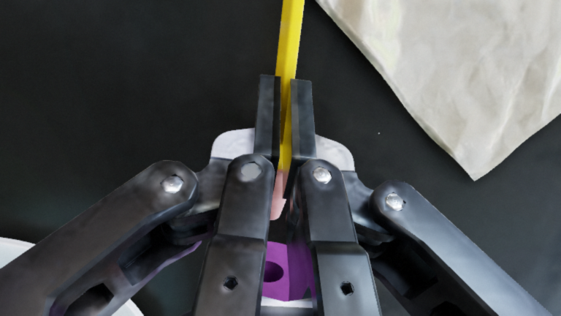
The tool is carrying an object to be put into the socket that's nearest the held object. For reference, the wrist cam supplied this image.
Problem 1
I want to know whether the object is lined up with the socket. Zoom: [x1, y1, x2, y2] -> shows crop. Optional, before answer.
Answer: [200, 196, 320, 316]
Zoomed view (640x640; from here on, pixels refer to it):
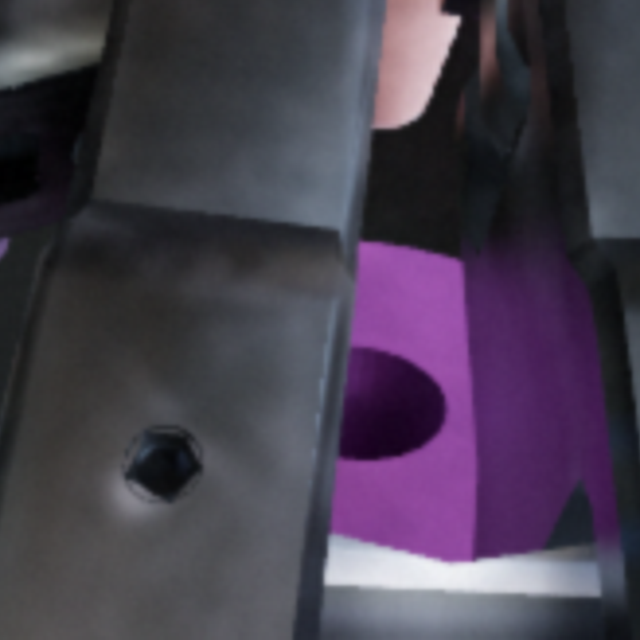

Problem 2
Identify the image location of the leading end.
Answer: (367, 115)

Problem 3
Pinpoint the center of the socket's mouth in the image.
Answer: (355, 400)

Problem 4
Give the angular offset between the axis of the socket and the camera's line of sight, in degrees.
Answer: 55

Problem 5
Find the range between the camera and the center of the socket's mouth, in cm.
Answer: 15.0 cm

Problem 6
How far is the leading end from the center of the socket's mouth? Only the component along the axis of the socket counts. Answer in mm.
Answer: 25.1 mm

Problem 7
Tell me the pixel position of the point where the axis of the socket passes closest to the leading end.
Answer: (388, 117)

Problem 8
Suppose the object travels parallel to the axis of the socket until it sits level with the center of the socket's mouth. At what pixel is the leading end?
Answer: (335, 397)

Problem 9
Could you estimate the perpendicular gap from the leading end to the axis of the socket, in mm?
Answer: 1.6
